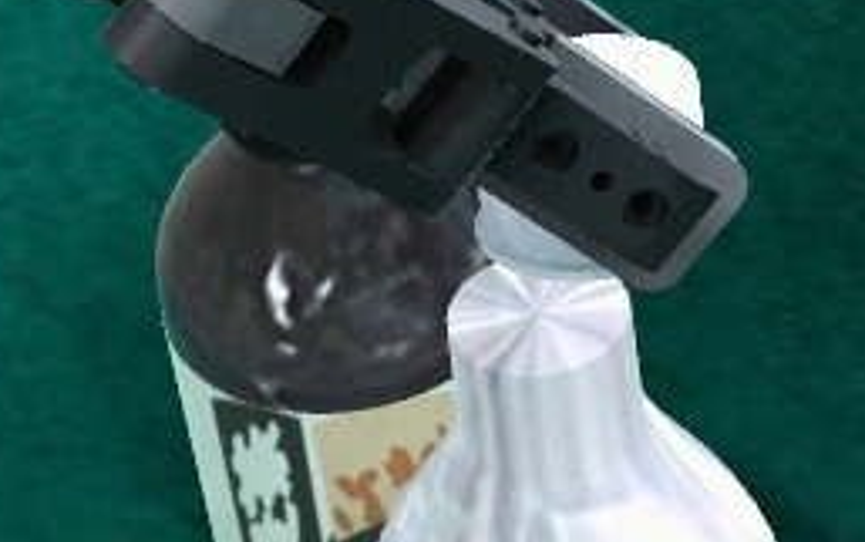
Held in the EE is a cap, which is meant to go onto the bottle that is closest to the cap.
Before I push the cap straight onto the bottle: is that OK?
No. Swing the cap's upper end 12° nearer to the camera, pivoting on its leading end. Shift the cap 9.6 mm to the left and 8.9 mm nearer to the camera. Then push it straight on.
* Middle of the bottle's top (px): (538, 312)
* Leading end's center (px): (598, 220)
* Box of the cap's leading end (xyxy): [476, 162, 721, 281]
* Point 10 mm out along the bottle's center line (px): (532, 259)
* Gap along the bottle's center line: 8.4 mm
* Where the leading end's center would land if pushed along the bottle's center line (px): (601, 264)
